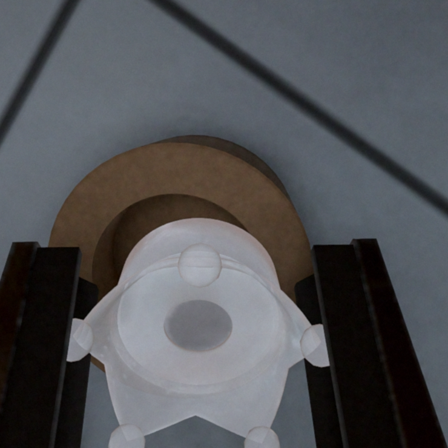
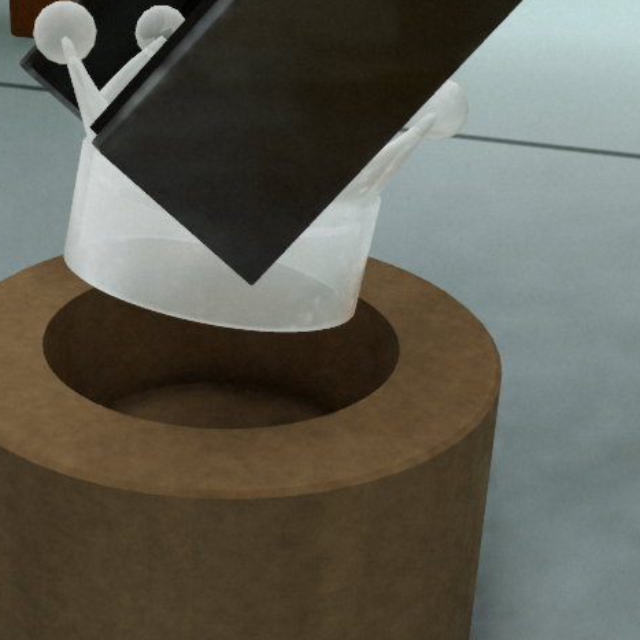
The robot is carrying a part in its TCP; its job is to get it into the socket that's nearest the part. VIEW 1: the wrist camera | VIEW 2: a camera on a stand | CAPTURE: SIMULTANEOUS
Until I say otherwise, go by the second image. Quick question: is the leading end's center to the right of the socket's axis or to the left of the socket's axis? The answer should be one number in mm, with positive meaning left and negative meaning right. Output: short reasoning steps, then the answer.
Leading end at [210, 279], socket at [221, 336]
Gap along the axis ≈ 5.0 mm
Pushed straight in, it lands at [209, 314]
Its miss has a component of 12.4 px left
Scale that way ≈ 7.68 px/mm
Offset = 12.4 / 7.68 = 1.6 mm
Final answer: 1.6
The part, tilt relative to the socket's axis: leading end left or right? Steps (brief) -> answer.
Leading end at [210, 279]
10 mm back along its center line: [224, 206]
If it were straight, that would be at [211, 208]
The difference has a component of 13.5 px right
At about 7.79 px/mm, that's 13.5 / 7.79 = 1.7 mm
Its back end leans asin(1.7 / 10) = 10° that way, so its leading end points left
Final answer: Left
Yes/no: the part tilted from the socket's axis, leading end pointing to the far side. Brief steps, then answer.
If it were straight, the part would be seen about 66° from end-on
It's seen about 74° from end-on
Its back end leans 74 - 66 = 8° to the far side, so its leading end points to the near side
Final answer: No
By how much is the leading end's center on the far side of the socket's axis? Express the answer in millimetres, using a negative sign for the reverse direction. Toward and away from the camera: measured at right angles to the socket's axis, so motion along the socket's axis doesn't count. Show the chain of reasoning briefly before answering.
The second image: leading end at [210, 279], socket at [221, 336]
The first image: leading end at [199, 288], socket at [176, 279]
Let g be the gap along the axis, d the offset away from the second image's camera, and s the offset to the right in the second image
s ≈ -1.6 mm
In the second image it looks 7.3 mm out along the axis: 0.89 g + 0.45 d = 7.3
In the first image it looks 6.0 mm across the axis (right is positive): 0.99 d + 0.13 s = 6.0
Solving: g = 5.0 mm, d = 6.3 mm
Final answer: 6.3
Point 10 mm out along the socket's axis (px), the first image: [170, 294]
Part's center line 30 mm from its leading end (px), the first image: [196, 379]
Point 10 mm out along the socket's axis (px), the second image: [222, 264]
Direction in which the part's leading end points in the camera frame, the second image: [-0.19, 0.95, 0.25]
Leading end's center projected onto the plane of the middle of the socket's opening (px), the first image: [201, 280]
